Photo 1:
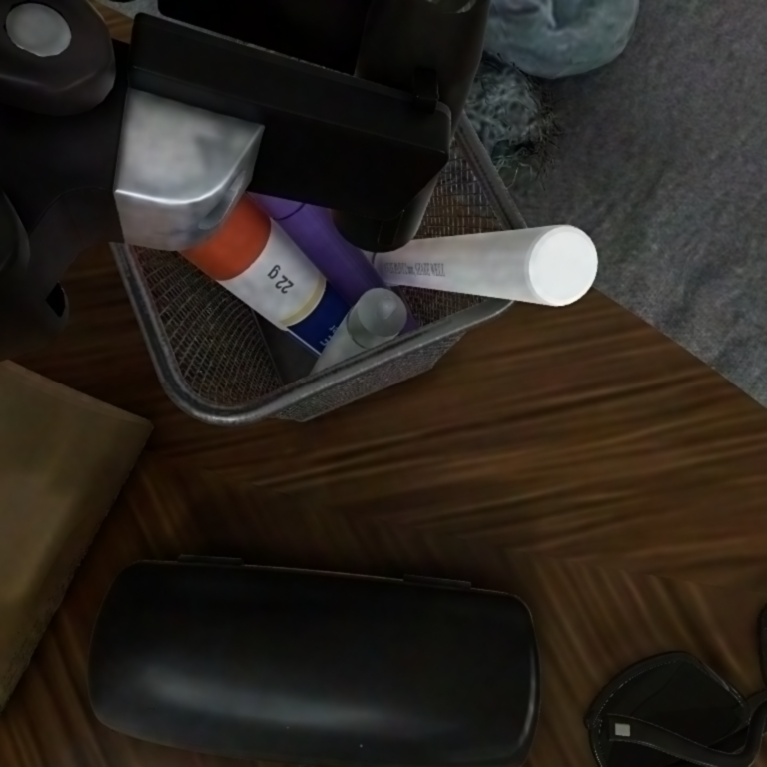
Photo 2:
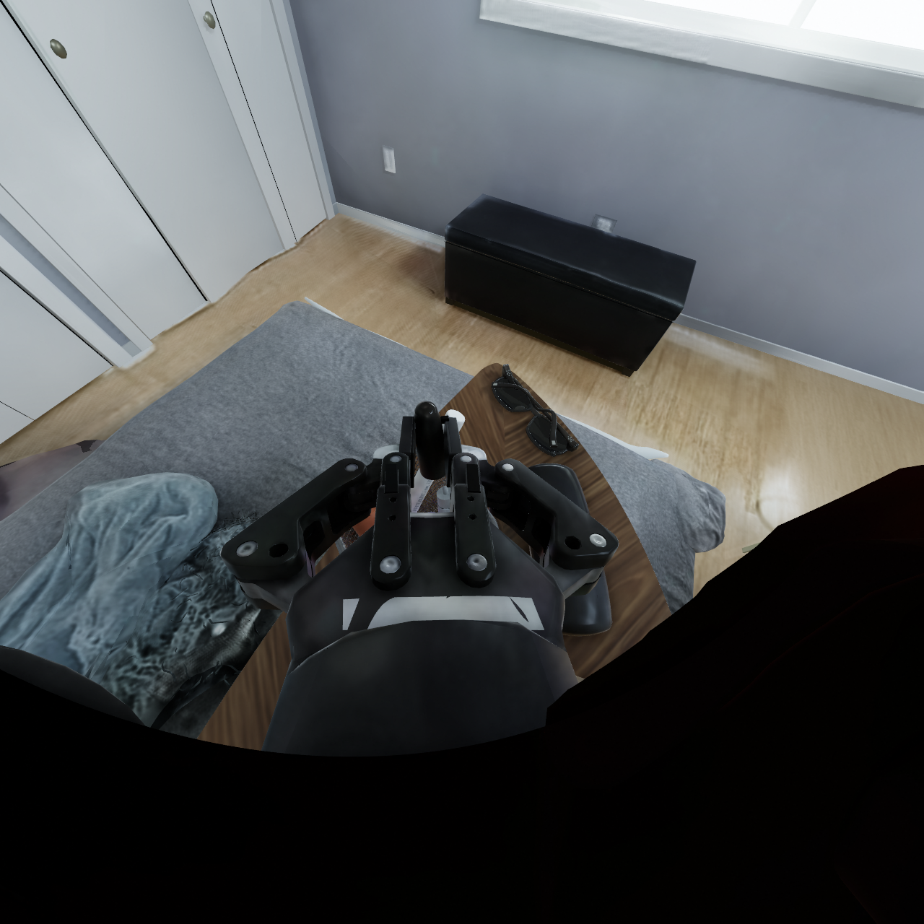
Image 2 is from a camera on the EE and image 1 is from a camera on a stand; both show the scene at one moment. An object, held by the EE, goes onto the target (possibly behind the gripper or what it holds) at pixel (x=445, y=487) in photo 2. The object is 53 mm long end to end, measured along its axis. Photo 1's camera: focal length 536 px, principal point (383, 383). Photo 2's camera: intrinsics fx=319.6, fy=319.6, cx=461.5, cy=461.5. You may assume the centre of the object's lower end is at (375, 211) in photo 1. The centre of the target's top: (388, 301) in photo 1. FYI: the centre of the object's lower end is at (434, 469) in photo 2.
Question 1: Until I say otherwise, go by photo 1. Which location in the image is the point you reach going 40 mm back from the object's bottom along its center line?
(422, 43)
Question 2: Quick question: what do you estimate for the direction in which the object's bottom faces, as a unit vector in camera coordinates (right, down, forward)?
[-0.17, 0.24, 0.96]
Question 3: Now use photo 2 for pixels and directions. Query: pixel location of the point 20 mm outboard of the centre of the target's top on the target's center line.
(444, 474)
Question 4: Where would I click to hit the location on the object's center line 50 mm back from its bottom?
(425, 409)
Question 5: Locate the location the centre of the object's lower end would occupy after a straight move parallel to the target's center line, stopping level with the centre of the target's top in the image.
(436, 490)
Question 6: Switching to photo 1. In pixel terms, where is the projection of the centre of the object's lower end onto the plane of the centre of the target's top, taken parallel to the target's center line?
(381, 279)
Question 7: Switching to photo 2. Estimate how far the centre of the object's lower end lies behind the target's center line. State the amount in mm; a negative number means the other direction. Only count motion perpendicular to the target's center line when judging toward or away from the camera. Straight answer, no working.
-1.8
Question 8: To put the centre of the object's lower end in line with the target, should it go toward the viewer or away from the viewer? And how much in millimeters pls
Away, 1.8 mm
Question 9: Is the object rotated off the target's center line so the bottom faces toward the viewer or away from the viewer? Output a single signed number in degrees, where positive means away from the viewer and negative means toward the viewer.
-11
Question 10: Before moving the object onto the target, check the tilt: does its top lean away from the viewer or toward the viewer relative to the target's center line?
Away
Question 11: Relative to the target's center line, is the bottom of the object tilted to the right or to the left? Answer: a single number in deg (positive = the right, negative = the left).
+1
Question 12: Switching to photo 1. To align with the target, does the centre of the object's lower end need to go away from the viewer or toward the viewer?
Toward
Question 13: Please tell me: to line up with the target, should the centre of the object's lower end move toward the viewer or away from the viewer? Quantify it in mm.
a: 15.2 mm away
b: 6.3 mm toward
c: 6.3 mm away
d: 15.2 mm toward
b
